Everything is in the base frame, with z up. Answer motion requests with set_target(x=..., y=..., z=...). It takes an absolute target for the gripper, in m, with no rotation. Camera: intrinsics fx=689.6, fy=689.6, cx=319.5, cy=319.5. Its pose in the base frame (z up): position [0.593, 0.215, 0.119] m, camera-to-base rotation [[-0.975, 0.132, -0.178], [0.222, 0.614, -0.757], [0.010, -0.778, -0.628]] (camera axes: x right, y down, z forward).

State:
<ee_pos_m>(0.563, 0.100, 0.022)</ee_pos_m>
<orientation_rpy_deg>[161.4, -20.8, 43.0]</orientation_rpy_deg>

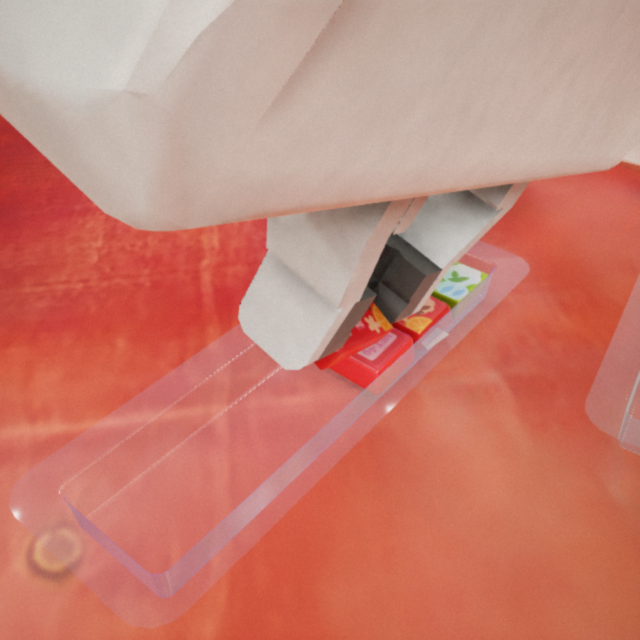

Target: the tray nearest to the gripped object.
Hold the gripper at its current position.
set_target(x=0.563, y=0.100, z=0.022)

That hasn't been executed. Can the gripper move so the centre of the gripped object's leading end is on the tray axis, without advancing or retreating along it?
set_target(x=0.565, y=0.099, z=0.022)

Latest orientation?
[161.4, -20.8, 43.0]
